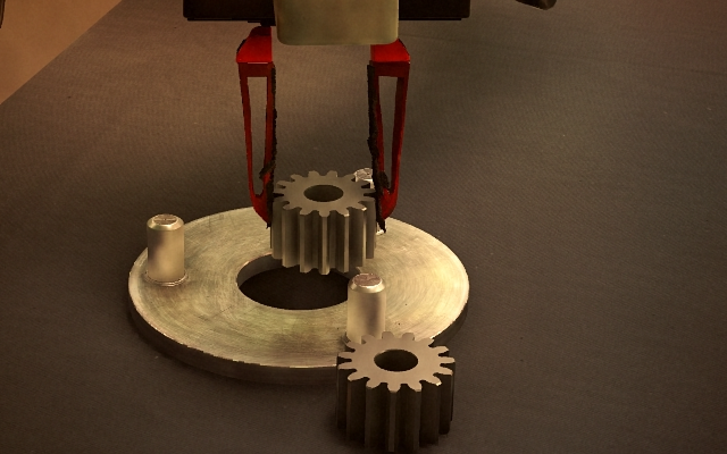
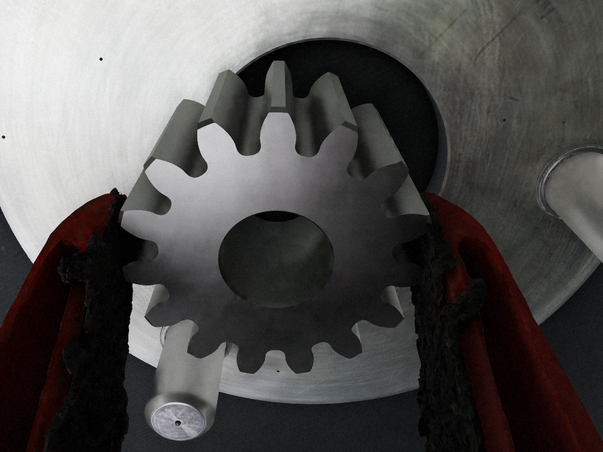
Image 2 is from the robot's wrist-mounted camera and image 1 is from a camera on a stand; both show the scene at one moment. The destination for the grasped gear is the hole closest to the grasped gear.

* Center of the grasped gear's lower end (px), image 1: (323, 250)
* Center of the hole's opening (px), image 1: (299, 278)
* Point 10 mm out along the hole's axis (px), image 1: (299, 257)
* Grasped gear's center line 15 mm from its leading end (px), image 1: (323, 216)
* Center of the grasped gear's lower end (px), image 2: (277, 183)
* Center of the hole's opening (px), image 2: (324, 169)
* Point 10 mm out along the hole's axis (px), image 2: (327, 190)
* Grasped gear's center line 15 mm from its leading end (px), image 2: (276, 224)
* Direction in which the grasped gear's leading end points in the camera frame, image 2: [-0.03, -0.49, 0.87]
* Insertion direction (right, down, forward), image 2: [-0.02, -0.49, 0.87]
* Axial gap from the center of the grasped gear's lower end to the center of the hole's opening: 15 mm
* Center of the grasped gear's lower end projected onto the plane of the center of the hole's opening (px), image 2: (278, 151)
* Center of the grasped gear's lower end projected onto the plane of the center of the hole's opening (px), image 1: (322, 283)
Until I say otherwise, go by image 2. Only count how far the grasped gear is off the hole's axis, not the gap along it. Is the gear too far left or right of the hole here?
left
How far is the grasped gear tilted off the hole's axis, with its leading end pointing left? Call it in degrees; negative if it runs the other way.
+1
